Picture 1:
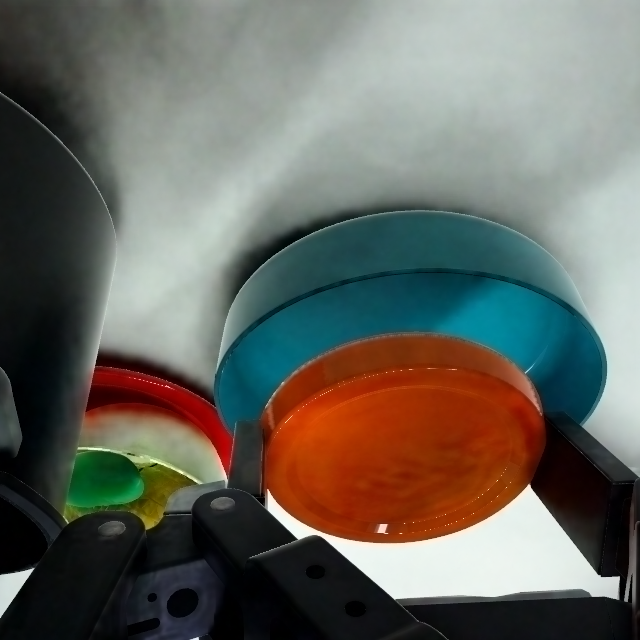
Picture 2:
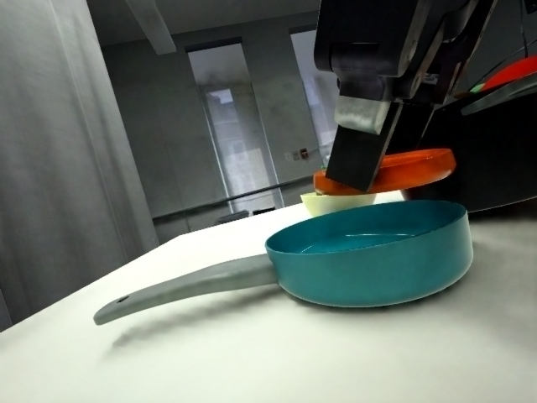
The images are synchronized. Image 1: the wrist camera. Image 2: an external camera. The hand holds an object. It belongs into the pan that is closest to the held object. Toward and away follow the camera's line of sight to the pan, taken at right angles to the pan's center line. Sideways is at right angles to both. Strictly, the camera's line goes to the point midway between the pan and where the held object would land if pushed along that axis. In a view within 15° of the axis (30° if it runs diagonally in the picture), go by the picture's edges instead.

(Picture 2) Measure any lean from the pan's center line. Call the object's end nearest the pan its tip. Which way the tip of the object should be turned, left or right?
It should be turned to the right.
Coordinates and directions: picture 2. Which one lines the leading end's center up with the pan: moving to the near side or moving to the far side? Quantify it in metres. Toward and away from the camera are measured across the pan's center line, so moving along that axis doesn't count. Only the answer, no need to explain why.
0.0017 m to the far side
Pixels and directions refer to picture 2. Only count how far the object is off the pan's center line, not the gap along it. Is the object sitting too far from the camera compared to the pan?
No
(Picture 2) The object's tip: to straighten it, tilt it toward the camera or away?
Toward, by 7°.
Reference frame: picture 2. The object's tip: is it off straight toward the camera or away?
Away, by 7°.
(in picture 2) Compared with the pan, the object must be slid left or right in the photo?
Left
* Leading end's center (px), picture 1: (396, 431)
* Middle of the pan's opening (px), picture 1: (405, 404)
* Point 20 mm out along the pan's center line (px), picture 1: (410, 463)
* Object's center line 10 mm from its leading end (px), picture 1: (402, 464)
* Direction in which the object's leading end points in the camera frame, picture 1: [-0.07, -0.66, 0.75]
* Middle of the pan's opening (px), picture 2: (350, 222)
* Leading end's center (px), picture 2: (376, 181)
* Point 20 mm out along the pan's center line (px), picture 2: (343, 191)
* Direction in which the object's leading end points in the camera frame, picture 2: [0.22, 0.96, 0.17]
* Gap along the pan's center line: 0.0220 m
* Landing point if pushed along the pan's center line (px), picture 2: (385, 216)
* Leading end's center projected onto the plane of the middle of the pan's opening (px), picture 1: (390, 363)
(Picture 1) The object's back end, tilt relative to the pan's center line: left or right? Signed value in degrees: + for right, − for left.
5
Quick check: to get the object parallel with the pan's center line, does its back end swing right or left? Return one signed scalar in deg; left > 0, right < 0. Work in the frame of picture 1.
5
